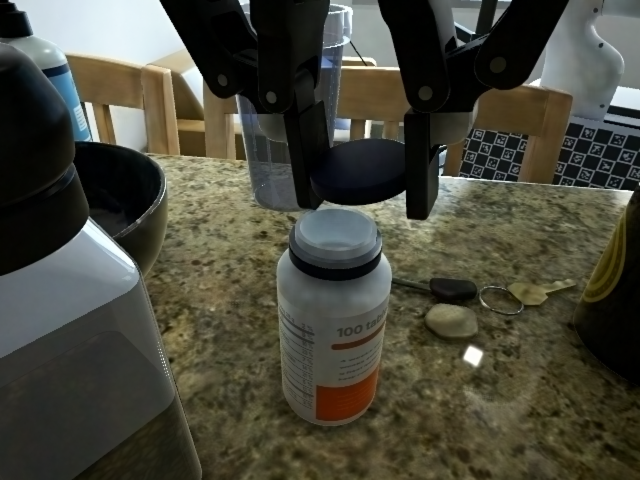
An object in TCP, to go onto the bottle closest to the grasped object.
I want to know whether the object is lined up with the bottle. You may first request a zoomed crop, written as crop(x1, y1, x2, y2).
crop(250, 80, 460, 290)
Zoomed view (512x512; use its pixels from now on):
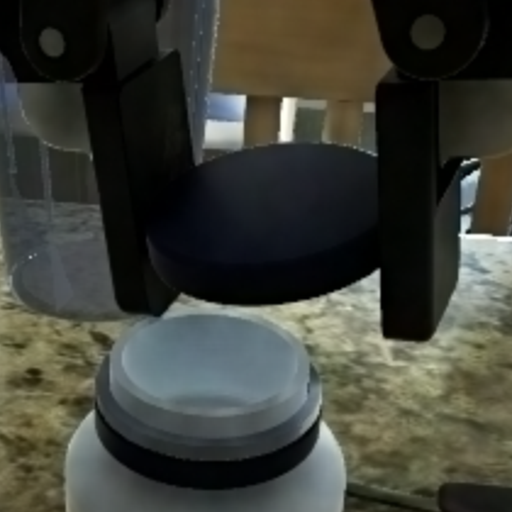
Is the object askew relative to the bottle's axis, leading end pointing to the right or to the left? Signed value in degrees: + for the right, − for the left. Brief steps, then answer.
Leading end at x=275, y=235
10 mm back along its center line: x=268, y=175
If it were straight, that would be at x=280, y=172
The difference has a component of 12.7 px to the left
At about 6.88 px/mm, that's 12.7 / 6.88 = 1.8 mm
Its top leans asin(1.8 / 10) = 10° that way, so its leading end points to the right
Answer: 10
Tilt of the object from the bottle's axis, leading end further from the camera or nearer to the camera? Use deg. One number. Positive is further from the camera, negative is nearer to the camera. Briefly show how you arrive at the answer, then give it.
If it were straight, the object would be seen about 65° from end-on
It's seen about 60° from end-on
Its top leans 65 - 60 = 5° nearer to the camera, so its leading end points further from the camera
Answer: 5
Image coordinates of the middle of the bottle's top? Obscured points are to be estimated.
x=209, y=357
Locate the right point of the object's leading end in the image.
x=405, y=221
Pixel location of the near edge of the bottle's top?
x=203, y=416
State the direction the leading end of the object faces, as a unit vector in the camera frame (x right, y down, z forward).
[0.18, 0.78, 0.60]
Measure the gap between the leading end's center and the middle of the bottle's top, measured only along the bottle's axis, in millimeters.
22.7
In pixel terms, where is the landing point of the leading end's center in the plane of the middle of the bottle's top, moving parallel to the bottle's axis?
x=265, y=361
